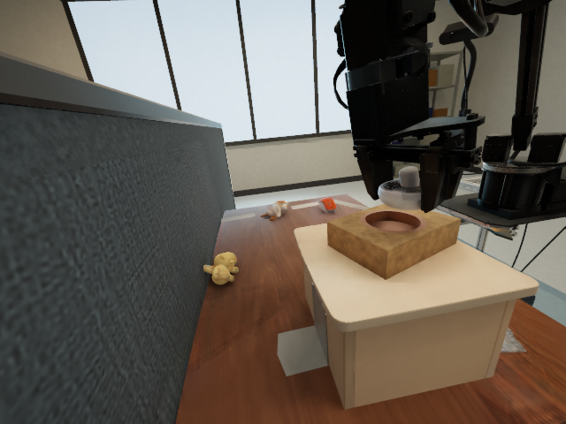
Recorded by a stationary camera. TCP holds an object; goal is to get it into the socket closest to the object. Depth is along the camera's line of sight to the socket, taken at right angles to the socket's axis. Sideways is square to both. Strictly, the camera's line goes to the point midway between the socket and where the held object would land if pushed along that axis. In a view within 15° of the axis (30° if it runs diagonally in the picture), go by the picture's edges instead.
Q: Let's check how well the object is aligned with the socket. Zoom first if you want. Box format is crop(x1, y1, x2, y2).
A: crop(350, 140, 510, 300)
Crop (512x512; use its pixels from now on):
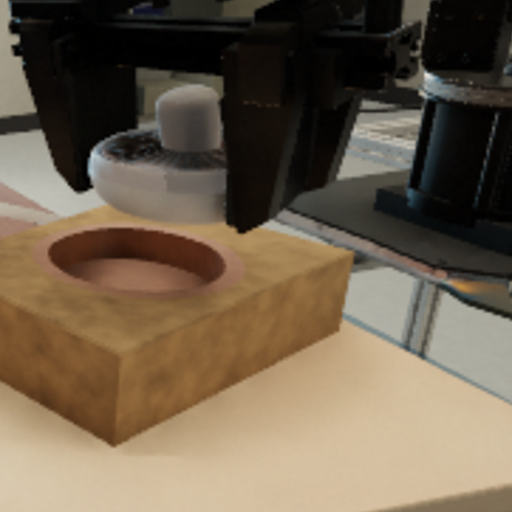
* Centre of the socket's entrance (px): (133, 256)
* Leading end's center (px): (181, 206)
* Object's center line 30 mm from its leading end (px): (191, 97)
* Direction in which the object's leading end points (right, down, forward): [0.11, 0.93, 0.35]
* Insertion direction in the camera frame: [0.09, 0.93, 0.35]
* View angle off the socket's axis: 68°
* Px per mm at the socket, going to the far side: 1.3
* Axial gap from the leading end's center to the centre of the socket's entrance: 19.5 mm
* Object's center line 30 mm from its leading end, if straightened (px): (193, 97)
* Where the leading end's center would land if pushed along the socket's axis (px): (174, 271)
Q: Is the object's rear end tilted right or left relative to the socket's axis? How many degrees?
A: Left, 1°
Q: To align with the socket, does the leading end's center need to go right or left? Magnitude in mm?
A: Left, 11.0 mm
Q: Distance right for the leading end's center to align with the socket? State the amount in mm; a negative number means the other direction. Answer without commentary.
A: -11.0
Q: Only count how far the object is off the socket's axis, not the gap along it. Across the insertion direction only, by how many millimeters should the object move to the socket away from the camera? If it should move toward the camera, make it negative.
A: +8.5 mm
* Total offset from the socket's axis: 13.9 mm
